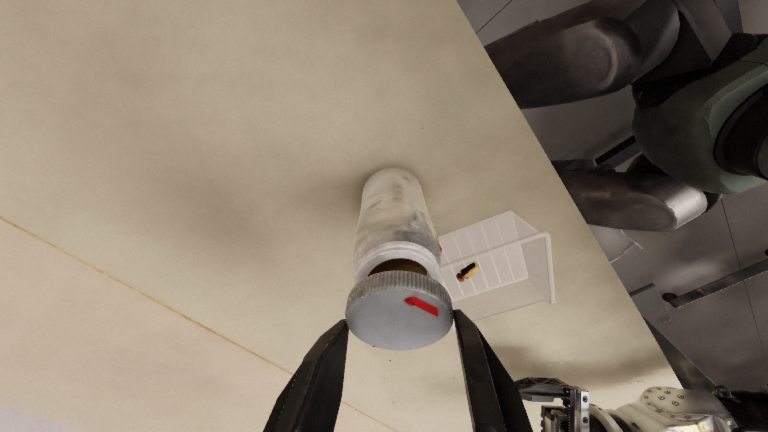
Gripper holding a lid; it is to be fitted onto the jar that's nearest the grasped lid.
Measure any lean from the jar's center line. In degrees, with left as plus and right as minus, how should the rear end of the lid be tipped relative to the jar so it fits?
-3°

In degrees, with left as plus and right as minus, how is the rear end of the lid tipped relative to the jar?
+3°

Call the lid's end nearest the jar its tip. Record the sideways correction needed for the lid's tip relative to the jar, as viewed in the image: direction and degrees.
Left, 3°

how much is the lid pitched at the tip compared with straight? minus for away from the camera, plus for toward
+5°

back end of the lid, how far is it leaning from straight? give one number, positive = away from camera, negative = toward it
+5°

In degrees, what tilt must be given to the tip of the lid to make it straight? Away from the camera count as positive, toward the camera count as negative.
+5°

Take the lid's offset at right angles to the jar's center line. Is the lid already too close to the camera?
No

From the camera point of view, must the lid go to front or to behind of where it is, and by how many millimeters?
To front, 6 mm
